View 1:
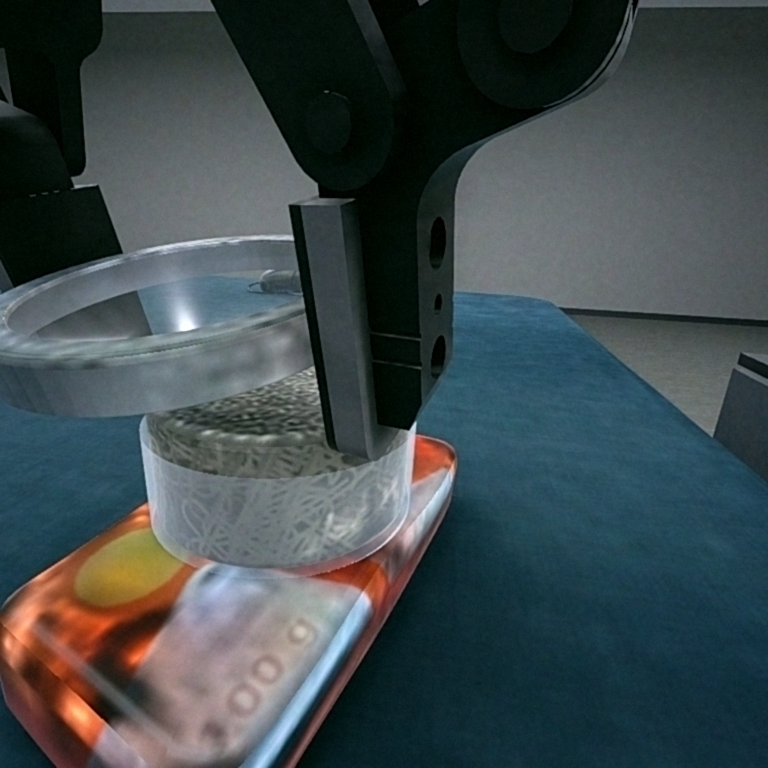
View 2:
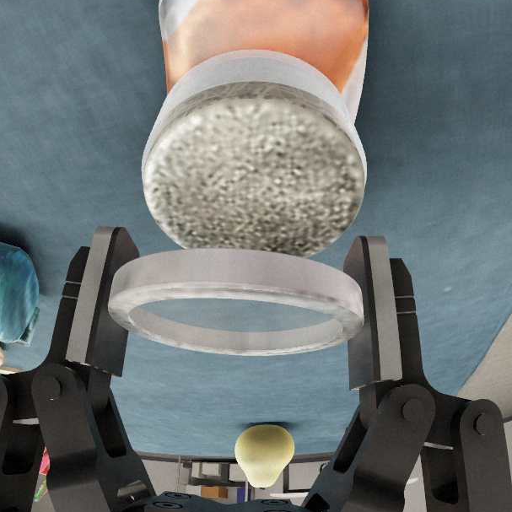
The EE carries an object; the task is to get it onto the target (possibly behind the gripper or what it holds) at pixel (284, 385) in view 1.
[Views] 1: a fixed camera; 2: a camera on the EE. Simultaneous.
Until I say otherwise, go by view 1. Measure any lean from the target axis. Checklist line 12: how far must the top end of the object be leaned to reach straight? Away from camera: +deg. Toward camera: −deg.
9°
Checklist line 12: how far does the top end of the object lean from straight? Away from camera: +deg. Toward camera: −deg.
-9°
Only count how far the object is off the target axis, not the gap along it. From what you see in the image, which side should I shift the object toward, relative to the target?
The right
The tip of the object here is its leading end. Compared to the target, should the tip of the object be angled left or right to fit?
Left.
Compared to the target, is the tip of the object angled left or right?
Right.
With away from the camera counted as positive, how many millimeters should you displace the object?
11.6 mm
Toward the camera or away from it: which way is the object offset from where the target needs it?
Toward
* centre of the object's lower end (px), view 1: (201, 319)
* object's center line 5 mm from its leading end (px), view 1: (194, 292)
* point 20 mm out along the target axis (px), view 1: (282, 294)
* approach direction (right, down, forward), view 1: [-0.04, 0.95, 0.32]
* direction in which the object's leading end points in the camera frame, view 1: [0.07, 0.86, 0.50]
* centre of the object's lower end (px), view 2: (236, 303)
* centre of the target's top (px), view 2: (253, 202)
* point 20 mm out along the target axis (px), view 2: (251, 268)
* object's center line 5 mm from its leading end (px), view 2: (235, 321)
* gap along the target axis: 0.0172 m
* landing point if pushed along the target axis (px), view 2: (239, 251)
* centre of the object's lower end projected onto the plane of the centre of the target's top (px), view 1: (209, 409)
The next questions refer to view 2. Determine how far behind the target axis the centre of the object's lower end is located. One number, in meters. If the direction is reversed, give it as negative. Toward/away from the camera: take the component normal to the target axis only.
0.0188
